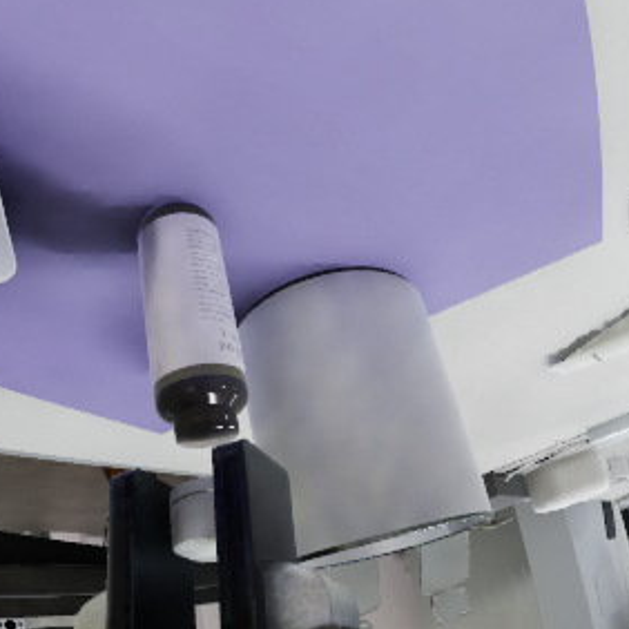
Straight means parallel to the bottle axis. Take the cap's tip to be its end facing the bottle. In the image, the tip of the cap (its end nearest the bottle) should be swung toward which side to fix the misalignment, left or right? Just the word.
left

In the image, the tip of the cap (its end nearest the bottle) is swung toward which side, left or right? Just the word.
right

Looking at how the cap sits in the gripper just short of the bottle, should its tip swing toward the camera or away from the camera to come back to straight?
Its tip should swing 9° toward the camera.

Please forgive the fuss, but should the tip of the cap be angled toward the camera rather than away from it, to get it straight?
Yes

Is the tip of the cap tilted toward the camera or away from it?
away

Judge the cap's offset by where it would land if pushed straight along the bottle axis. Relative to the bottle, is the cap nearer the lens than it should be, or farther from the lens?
Nearer
